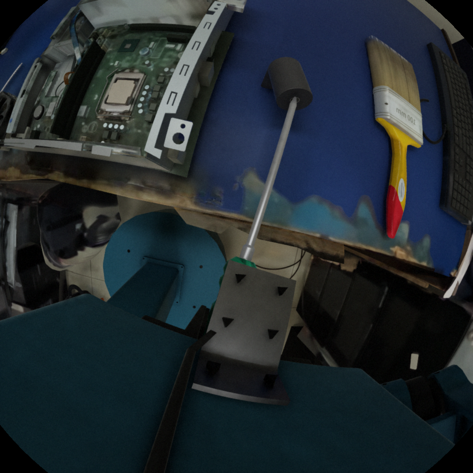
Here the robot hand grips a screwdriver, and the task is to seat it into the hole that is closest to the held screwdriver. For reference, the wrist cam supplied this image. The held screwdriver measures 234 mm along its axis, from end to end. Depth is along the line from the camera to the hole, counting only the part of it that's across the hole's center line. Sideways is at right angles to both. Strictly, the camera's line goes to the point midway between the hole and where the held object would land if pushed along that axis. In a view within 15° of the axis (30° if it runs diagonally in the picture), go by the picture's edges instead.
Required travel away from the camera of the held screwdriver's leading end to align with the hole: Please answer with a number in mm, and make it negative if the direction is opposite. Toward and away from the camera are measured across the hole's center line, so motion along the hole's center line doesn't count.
7.7

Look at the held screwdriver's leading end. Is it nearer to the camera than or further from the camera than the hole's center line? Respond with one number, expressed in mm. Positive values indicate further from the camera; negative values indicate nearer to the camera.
-7.7
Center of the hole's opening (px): x=294, y=100
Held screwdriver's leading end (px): x=295, y=97
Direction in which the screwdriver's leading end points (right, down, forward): [0.32, -0.94, 0.06]
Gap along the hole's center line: 2.5 mm
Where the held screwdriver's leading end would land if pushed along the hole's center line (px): x=294, y=95
